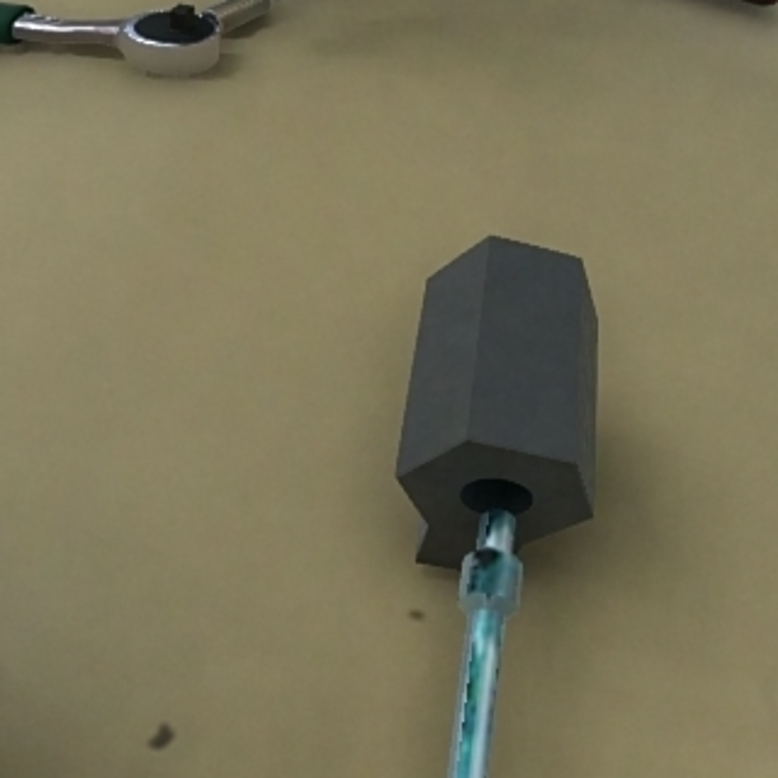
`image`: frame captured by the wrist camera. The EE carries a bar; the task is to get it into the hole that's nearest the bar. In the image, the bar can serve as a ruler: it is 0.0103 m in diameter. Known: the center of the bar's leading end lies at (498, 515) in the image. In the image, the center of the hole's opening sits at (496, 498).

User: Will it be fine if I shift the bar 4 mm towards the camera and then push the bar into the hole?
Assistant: Yes. It's already straight, so go ahead.
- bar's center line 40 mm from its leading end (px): (473, 730)
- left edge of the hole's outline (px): (459, 494)
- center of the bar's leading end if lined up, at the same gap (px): (495, 503)
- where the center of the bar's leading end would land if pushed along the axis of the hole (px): (499, 509)
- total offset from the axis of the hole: 4 mm
